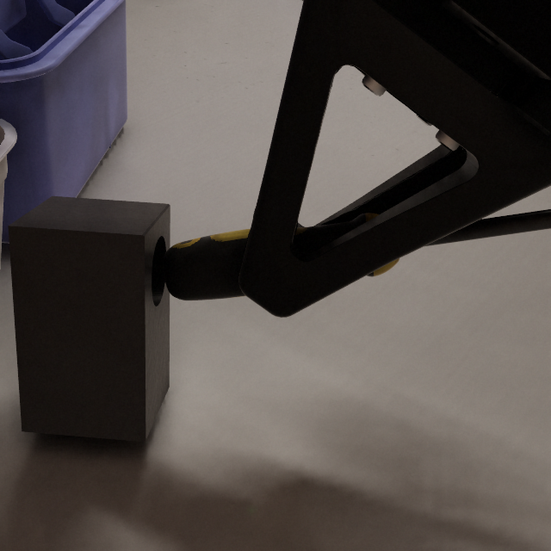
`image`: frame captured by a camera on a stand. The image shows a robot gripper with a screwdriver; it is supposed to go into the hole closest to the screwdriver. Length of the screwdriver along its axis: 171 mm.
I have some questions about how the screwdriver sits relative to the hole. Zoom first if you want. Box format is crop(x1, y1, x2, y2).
crop(110, 220, 230, 340)
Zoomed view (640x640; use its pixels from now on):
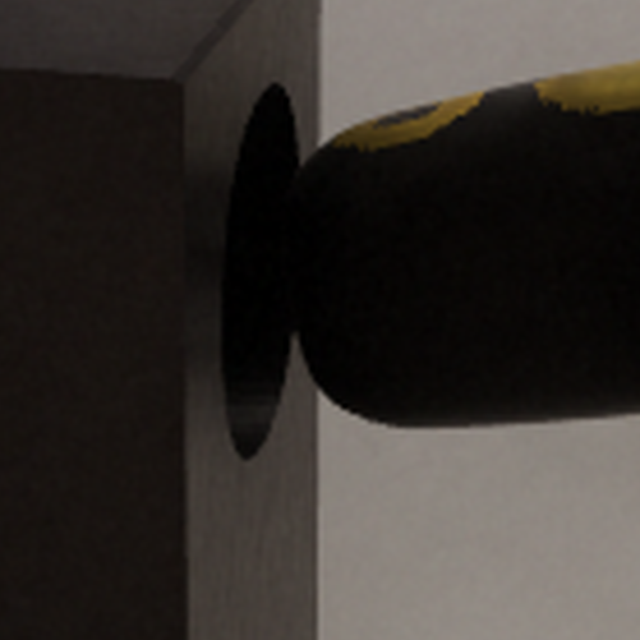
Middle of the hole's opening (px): (262, 271)
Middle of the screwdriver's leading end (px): (297, 287)
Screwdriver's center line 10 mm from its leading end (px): (489, 259)
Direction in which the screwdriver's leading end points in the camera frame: [-0.98, 0.14, 0.13]
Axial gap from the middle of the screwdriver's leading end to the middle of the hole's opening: 2 mm
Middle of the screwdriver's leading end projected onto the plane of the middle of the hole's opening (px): (260, 284)
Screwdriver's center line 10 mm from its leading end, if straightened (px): (493, 301)
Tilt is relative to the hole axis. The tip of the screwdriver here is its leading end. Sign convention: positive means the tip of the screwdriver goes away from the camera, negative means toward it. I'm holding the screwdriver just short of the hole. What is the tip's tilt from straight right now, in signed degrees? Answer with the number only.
4
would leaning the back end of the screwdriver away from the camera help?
yes
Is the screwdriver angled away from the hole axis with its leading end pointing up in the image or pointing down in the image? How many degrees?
Down, 12 degrees
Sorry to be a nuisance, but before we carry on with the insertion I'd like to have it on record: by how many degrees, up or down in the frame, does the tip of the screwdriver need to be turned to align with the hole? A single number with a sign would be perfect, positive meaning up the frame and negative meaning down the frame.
+12°
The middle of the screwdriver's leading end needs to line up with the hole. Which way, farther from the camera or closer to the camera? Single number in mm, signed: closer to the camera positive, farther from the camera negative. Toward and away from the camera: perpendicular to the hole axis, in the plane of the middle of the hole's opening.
0
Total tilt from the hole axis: 13 degrees
